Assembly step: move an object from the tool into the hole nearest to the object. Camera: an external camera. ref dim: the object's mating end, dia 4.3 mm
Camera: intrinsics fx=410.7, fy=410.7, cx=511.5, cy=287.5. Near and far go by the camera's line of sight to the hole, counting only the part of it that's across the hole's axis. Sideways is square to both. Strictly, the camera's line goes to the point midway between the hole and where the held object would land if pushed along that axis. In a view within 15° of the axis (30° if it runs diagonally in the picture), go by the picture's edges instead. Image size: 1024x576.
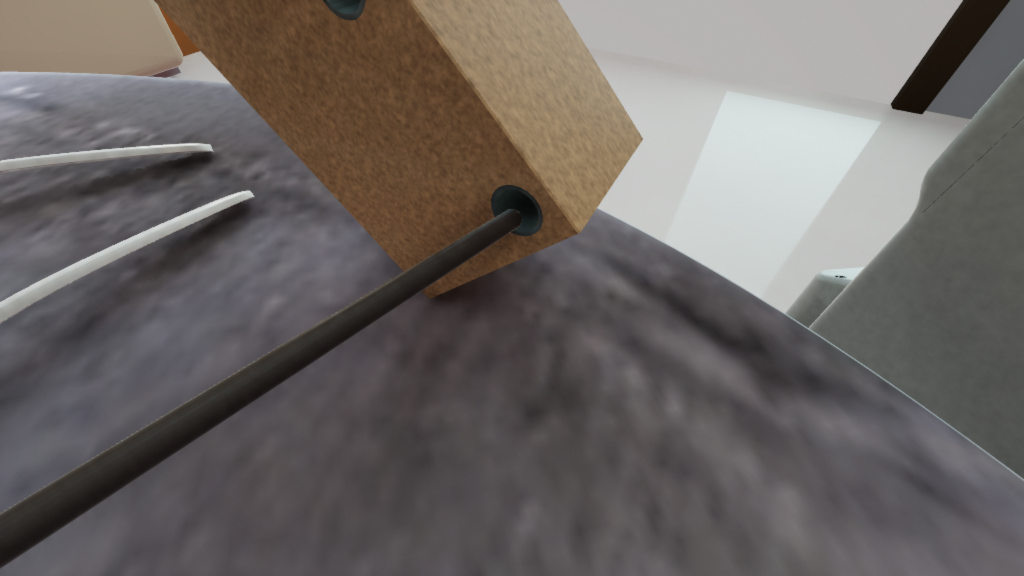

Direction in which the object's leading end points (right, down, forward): [0.69, -0.52, 0.51]
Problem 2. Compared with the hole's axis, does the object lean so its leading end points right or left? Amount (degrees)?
13.1 deg right
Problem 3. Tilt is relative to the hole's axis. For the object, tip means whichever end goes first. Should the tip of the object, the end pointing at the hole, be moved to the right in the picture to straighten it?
No
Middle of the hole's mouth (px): (516,211)
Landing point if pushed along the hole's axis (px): (518,214)
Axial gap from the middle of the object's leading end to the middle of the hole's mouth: 0.7 mm
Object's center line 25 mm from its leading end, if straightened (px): (443,299)
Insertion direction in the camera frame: [0.47, -0.64, 0.61]
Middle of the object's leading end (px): (516,216)
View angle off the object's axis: 53.1 deg
